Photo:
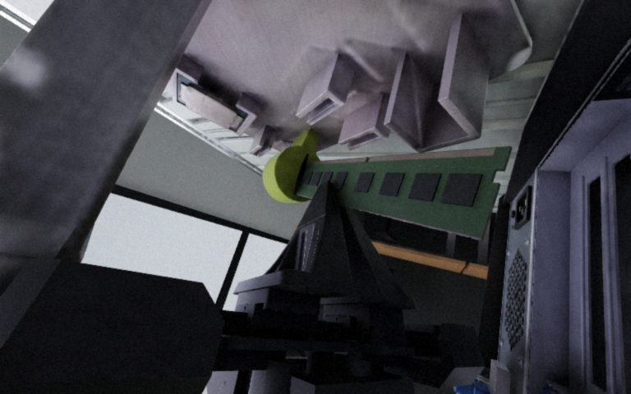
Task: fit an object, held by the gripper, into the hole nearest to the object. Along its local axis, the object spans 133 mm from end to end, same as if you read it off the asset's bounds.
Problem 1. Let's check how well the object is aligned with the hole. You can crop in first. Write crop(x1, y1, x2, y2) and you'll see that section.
crop(280, 90, 440, 250)
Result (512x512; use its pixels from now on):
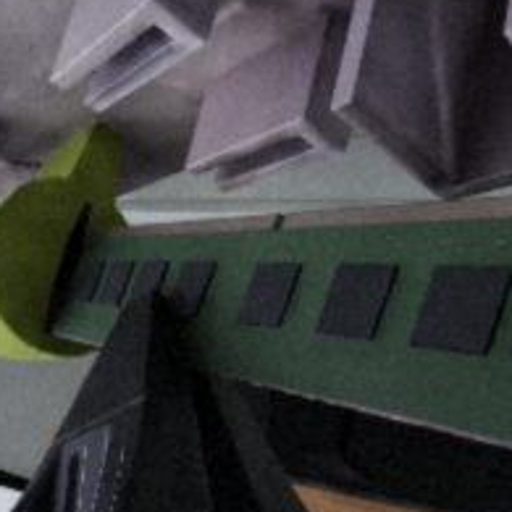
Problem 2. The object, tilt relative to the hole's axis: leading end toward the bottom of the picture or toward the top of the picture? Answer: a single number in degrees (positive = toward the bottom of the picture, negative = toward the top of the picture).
-7.6
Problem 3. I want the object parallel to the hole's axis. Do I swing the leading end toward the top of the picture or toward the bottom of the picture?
Down
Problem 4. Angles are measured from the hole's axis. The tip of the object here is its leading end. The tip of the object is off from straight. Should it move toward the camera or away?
toward
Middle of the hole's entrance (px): (68, 266)
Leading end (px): (74, 281)
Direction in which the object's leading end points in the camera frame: [-0.48, -0.11, 0.87]
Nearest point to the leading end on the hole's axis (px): (76, 264)
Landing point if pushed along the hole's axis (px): (65, 283)
